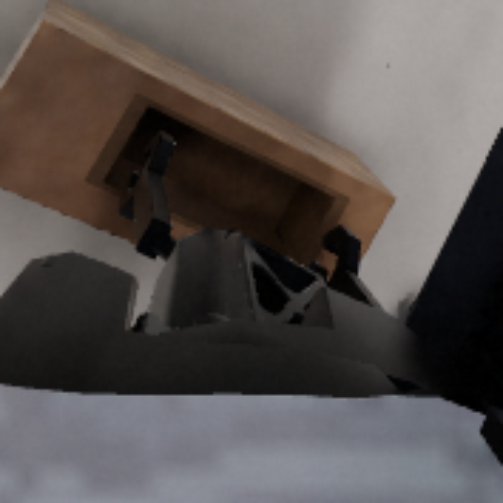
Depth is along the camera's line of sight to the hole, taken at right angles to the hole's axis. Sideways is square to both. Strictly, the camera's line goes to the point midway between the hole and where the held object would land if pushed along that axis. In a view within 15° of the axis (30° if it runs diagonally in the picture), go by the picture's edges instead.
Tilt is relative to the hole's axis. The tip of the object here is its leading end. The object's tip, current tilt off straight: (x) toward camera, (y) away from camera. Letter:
y

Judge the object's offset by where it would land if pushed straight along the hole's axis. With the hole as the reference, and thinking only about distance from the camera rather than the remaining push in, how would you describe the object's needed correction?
Closer to the camera
